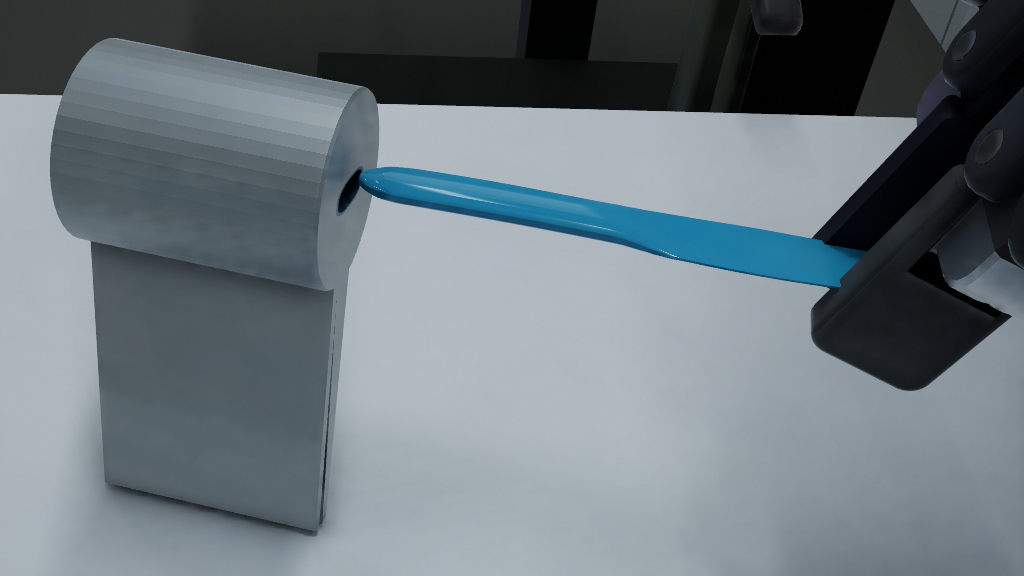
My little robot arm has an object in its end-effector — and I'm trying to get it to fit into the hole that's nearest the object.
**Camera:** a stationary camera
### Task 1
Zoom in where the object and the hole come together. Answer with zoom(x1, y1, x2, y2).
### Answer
zoom(270, 10, 580, 320)
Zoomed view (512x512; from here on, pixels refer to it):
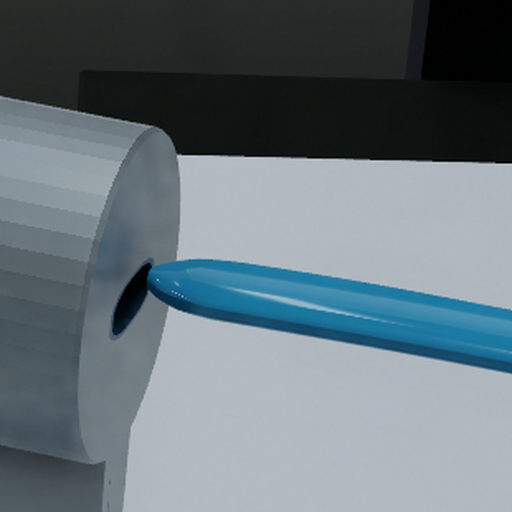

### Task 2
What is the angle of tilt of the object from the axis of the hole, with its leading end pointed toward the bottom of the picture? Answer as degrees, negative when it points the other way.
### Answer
1

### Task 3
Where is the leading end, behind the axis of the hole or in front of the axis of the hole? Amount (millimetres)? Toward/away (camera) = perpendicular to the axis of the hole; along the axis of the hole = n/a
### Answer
in front, 4 mm

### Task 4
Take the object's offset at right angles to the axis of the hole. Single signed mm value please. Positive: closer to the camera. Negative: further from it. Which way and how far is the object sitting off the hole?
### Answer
4

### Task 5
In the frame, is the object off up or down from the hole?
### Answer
up

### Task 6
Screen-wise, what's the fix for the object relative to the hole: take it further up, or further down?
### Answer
Take it further down on the screen.

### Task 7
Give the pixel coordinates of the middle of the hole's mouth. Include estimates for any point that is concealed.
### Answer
(132, 298)

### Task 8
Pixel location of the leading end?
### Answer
(150, 276)

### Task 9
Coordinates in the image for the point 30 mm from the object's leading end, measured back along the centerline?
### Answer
(435, 328)

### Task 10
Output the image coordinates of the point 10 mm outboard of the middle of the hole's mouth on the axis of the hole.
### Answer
(224, 317)

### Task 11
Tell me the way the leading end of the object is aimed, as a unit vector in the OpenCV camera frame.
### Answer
[-0.98, -0.18, 0.11]

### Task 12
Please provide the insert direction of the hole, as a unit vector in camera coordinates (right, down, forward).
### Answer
[-0.97, -0.21, 0.09]

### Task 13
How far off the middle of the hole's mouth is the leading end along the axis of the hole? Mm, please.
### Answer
3 mm

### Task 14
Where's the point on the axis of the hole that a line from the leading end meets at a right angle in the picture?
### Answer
(155, 303)

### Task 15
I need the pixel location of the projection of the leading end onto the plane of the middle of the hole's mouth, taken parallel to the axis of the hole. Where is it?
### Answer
(127, 272)

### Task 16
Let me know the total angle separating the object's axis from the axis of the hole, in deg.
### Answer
2 deg
